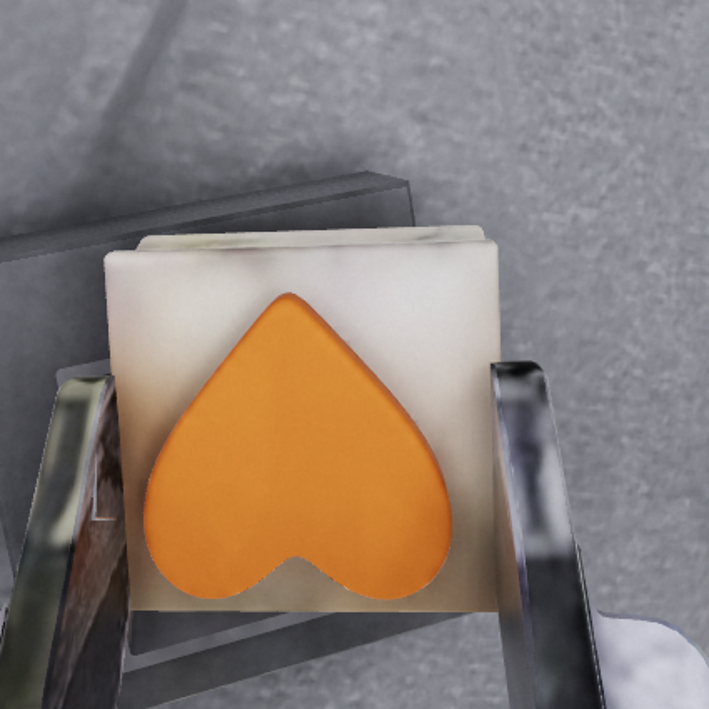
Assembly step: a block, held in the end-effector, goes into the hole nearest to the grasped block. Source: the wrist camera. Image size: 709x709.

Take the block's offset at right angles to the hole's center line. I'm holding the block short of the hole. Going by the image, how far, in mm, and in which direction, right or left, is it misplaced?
15 mm, right
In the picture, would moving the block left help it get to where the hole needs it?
Yes
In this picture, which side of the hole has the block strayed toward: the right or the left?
It has strayed toward the right.
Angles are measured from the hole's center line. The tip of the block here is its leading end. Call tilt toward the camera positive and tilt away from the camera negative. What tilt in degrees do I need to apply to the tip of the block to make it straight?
+6°
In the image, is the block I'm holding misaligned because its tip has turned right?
Yes
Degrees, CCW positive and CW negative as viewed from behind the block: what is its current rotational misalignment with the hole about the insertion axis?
-7°
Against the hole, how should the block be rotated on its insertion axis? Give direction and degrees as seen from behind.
Anticlockwise 7°
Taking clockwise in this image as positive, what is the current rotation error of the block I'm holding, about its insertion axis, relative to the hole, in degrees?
+7°
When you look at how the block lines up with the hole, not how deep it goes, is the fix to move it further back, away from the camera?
Yes
